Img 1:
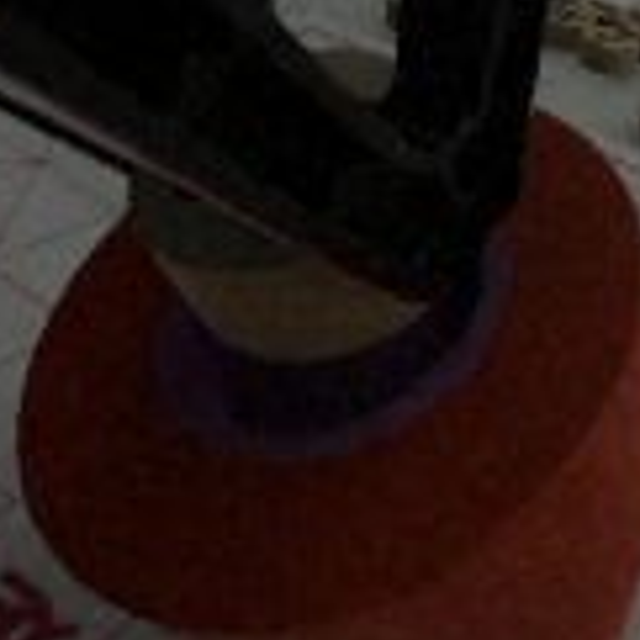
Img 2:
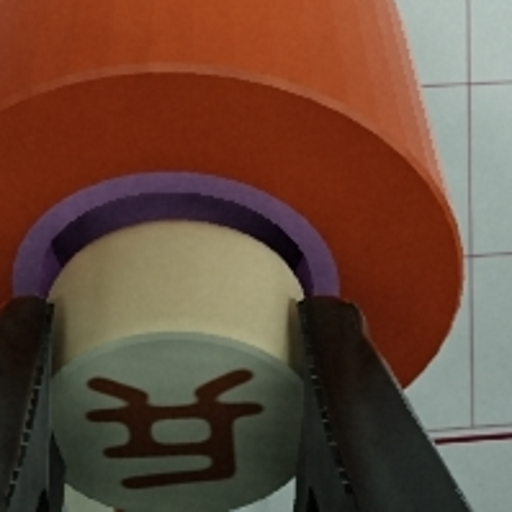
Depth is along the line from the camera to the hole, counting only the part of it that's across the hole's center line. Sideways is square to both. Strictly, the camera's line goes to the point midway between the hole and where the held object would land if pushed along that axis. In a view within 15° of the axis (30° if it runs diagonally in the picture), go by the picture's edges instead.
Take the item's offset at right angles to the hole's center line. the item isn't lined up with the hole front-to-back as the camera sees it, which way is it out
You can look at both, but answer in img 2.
forward, toward the camera
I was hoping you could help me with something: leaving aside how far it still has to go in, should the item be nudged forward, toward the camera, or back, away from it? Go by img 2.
back
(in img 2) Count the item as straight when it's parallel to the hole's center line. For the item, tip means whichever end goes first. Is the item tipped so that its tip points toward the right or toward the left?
Its tip points toward the left.
